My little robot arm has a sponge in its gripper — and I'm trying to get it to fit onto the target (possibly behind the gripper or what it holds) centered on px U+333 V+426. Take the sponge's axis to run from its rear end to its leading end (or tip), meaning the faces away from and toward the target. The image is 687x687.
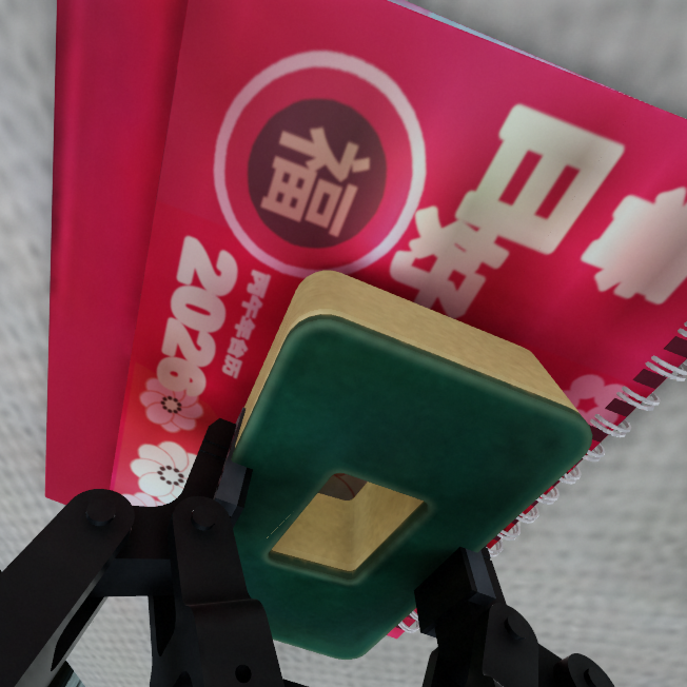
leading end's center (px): (337,458)
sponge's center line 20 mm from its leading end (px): (337,504)
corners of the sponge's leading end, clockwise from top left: (312,251), (548,357), (351,582), (191,527)
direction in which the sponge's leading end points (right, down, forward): [0.10, -0.56, 0.82]
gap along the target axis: 11 mm
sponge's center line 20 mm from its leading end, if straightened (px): (330,503)
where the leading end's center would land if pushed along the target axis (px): (340,437)
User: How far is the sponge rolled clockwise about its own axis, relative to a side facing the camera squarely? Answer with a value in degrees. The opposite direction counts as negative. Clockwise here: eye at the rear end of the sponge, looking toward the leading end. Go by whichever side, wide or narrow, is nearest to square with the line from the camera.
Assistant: 26
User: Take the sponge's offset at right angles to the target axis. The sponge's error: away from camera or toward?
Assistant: Away from the camera.
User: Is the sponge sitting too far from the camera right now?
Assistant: Yes
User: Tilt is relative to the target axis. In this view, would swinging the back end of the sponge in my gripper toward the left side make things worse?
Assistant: No
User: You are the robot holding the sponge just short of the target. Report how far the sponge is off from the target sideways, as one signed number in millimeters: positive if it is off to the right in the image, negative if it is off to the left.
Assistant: +3 mm
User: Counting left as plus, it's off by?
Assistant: -3 mm
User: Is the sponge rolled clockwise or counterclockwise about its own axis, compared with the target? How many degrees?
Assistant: 4° clockwise
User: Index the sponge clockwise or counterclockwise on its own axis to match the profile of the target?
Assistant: counterclockwise
